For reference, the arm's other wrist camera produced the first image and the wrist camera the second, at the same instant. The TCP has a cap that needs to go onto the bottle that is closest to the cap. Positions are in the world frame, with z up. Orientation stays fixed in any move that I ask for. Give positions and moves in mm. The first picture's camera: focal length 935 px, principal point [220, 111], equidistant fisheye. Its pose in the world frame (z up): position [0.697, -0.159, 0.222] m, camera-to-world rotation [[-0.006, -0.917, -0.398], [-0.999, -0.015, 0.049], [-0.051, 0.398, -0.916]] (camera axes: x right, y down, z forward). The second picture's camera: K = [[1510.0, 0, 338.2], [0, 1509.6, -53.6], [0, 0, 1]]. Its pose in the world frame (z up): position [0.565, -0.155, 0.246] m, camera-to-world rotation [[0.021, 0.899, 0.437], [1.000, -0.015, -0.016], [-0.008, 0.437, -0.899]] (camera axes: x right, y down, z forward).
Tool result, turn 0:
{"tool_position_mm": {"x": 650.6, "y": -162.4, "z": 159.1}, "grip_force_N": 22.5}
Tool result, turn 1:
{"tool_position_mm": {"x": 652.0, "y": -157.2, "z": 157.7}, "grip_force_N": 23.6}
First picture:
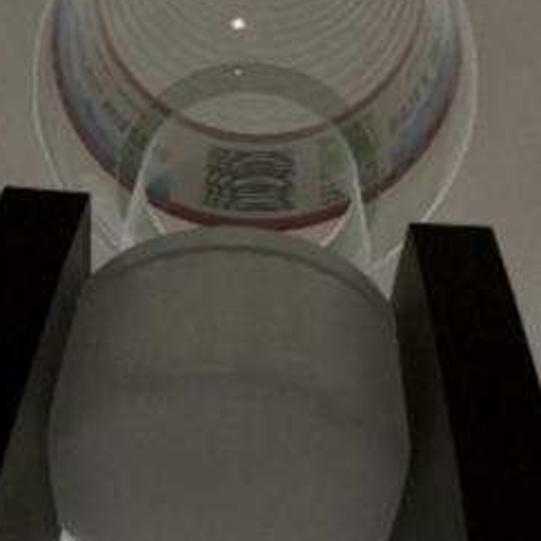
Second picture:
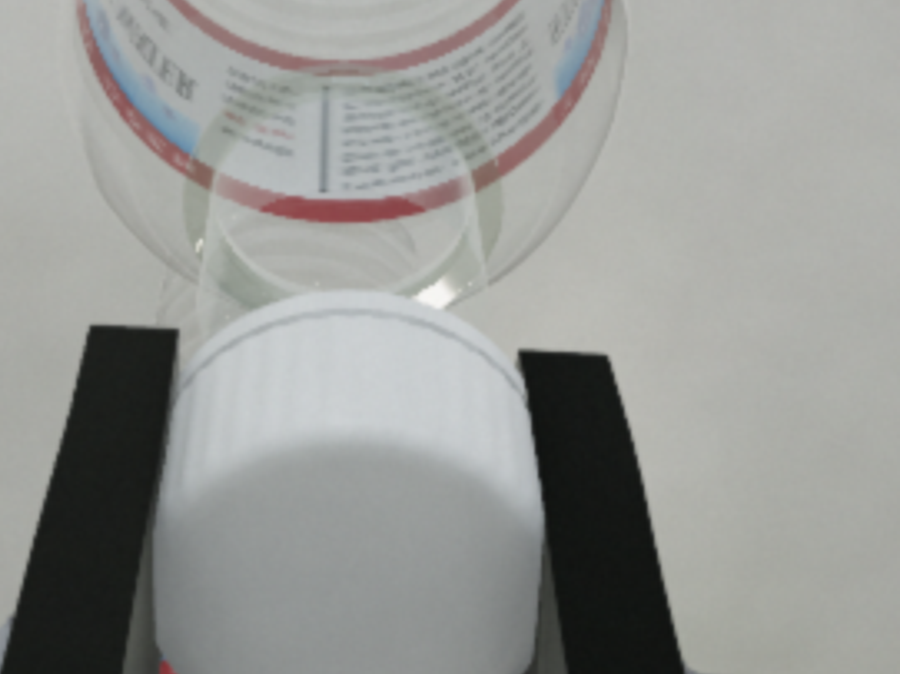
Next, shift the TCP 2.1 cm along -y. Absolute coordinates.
{"x": 652.0, "y": -178.2, "z": 157.7}
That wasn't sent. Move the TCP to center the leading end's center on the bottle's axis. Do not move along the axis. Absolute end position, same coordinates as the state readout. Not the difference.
{"x": 651.9, "y": -157.9, "z": 157.7}
